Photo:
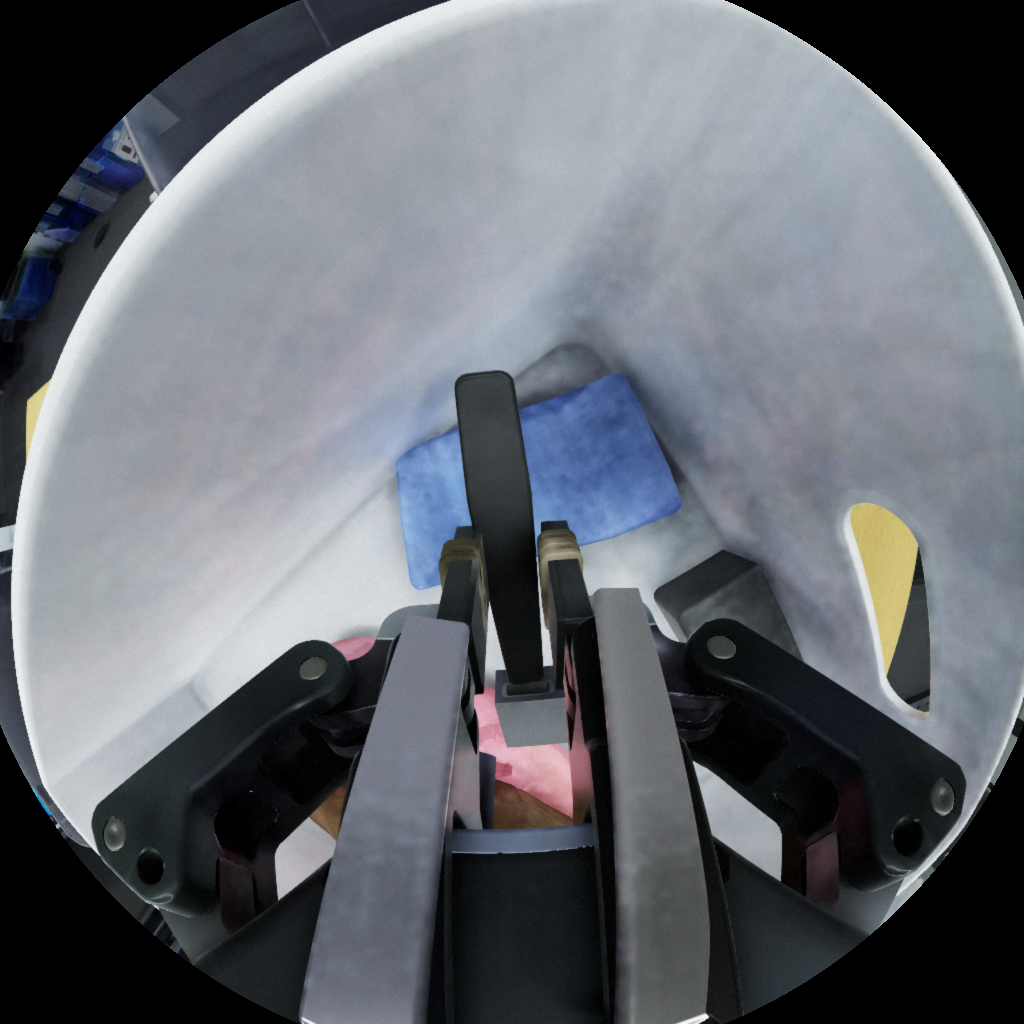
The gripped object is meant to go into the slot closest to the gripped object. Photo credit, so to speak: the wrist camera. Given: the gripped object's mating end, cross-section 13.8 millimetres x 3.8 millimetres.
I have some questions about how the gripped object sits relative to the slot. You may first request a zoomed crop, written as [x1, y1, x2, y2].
[440, 580, 610, 750]
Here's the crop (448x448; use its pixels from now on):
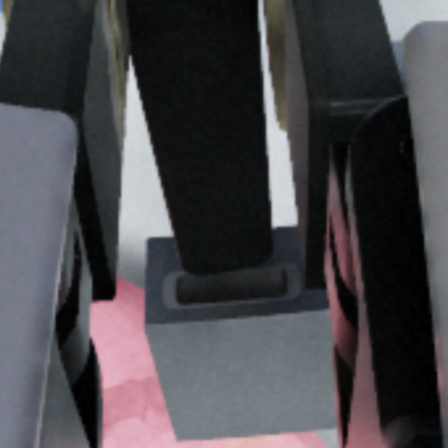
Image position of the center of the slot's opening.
(231, 285)
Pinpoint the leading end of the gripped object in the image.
(229, 264)
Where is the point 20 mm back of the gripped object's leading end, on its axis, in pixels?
(215, 172)
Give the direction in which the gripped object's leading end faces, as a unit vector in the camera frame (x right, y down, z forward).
[0.11, 0.87, 0.48]
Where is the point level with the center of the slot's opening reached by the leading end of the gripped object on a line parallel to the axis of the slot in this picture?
(230, 271)
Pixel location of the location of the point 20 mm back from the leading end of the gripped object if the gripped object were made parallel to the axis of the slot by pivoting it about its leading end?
(215, 170)
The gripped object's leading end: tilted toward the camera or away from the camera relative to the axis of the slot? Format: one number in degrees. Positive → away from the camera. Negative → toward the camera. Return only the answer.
1
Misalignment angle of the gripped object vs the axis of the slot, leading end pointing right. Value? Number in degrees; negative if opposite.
0
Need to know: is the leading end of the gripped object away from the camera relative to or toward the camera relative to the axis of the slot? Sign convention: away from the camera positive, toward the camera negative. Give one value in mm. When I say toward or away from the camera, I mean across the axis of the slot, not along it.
2.5
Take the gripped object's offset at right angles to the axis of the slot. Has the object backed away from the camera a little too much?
Yes
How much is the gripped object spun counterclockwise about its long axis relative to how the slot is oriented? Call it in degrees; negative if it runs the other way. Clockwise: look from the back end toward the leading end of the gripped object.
7
